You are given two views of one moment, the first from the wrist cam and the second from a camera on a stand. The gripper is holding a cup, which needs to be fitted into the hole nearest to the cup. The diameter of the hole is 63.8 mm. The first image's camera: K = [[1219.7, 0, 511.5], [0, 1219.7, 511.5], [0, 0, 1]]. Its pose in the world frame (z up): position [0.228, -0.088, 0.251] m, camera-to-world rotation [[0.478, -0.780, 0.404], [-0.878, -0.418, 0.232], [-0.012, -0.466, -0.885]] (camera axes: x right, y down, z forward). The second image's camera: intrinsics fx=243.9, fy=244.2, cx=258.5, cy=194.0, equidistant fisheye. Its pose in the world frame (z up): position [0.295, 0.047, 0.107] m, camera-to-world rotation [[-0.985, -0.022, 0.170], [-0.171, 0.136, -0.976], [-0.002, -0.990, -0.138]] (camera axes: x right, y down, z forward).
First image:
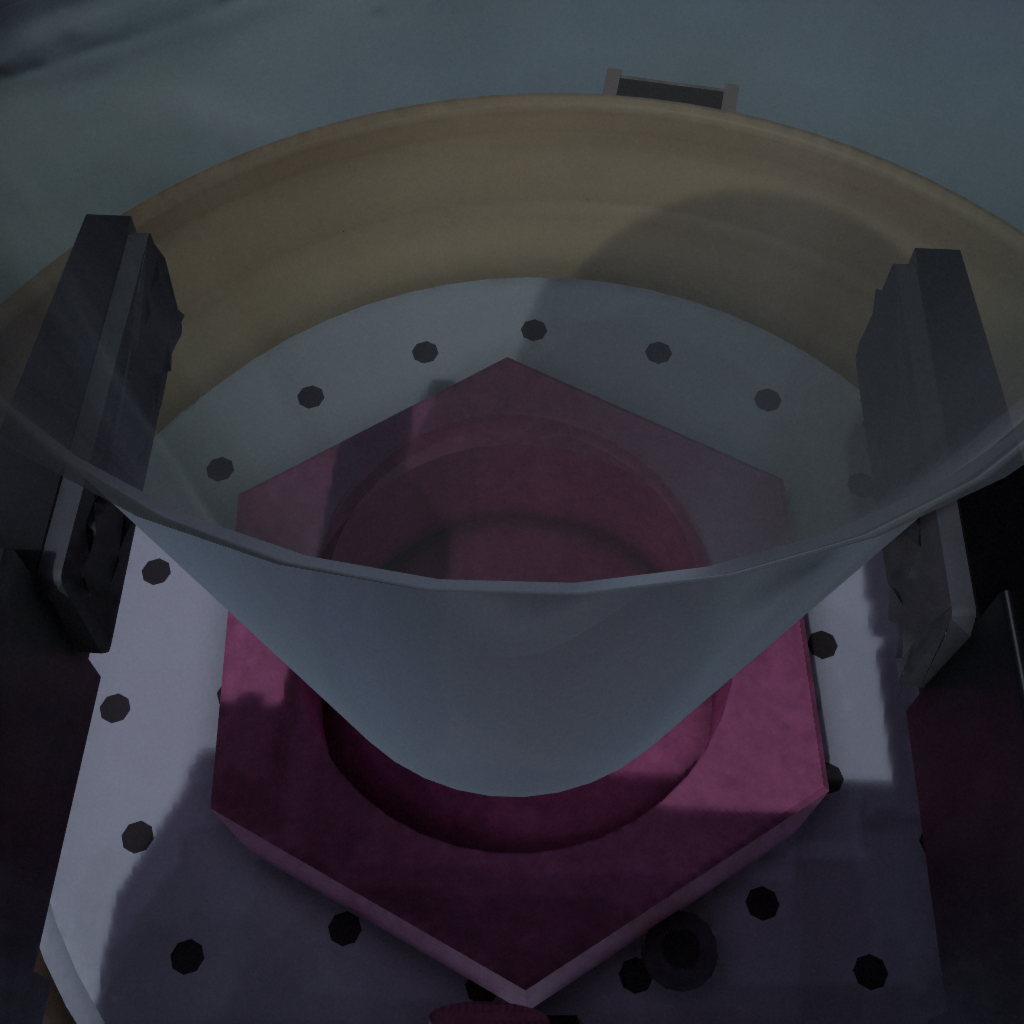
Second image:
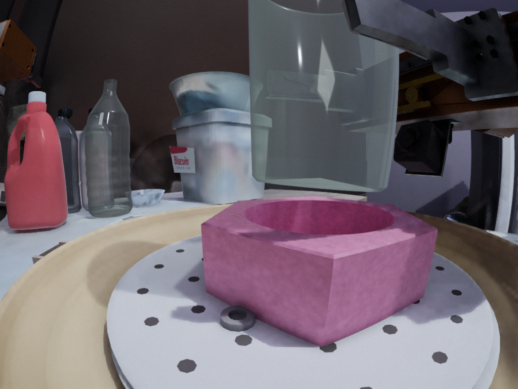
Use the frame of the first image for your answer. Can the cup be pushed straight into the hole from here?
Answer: Not yet. Tilt the cup's top 4° away from the camera, pivoting on its lower end. Then push it straight in.
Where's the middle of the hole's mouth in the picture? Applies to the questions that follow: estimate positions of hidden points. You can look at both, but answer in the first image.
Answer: (515, 631)
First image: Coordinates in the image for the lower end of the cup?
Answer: (513, 596)
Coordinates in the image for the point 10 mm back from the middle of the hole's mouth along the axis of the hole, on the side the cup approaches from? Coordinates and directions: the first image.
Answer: (514, 604)
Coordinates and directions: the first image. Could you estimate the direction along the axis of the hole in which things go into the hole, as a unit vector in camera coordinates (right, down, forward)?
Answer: [0.01, 0.47, 0.88]
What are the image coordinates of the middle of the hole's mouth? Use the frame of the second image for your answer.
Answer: (319, 212)
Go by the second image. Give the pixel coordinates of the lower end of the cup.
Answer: (319, 185)
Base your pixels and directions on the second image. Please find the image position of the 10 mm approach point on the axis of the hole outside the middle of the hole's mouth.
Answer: (320, 188)
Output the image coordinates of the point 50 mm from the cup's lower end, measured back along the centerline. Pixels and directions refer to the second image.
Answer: (324, 71)
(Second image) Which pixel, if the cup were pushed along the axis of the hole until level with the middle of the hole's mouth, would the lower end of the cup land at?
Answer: (318, 212)
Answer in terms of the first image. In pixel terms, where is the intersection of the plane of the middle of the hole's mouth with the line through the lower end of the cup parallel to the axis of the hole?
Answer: (514, 627)
